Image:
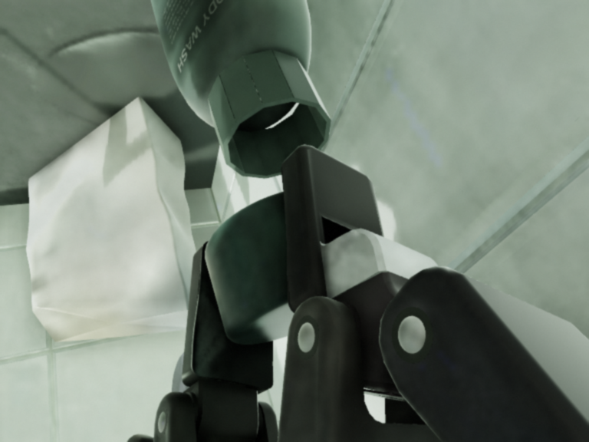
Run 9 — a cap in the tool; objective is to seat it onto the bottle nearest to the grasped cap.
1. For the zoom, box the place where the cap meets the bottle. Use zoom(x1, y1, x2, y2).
zoom(100, 20, 440, 360)
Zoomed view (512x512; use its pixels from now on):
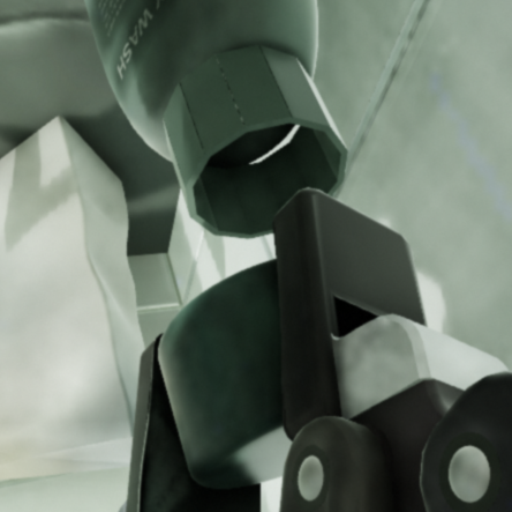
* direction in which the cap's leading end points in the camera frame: [-0.33, -0.86, 0.40]
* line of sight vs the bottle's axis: 50°
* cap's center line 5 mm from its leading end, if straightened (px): [271, 336]
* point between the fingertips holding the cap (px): [261, 290]
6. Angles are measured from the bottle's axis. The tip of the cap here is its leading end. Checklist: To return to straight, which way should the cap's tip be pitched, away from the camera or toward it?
The tip should be pitched 6° away from the camera.
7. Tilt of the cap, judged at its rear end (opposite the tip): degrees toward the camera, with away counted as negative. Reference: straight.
-6°
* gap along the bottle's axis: 28.6 mm
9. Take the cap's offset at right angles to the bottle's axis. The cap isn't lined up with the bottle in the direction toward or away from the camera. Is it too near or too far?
Too near
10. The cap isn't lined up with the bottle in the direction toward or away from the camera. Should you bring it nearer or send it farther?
Farther
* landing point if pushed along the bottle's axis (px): [218, 186]
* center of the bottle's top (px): [268, 184]
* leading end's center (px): [262, 311]
